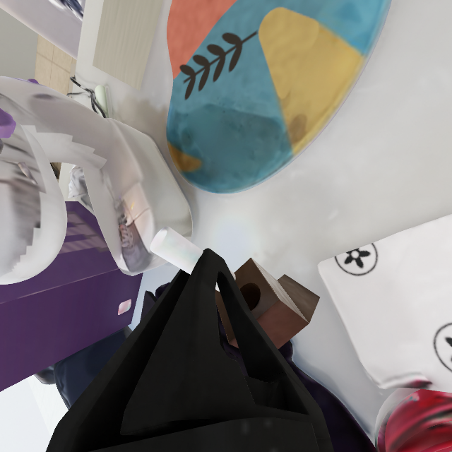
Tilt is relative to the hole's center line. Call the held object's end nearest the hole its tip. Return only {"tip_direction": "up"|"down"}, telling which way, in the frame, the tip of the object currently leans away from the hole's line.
{"tip_direction": "up"}
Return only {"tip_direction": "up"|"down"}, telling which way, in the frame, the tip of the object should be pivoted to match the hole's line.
{"tip_direction": "down"}
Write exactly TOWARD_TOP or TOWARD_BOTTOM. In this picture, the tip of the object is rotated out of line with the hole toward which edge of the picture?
TOWARD_TOP
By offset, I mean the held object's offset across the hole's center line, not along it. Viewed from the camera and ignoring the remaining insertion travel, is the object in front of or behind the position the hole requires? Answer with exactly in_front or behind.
behind
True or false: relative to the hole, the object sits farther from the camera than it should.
True
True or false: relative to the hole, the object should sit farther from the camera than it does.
False
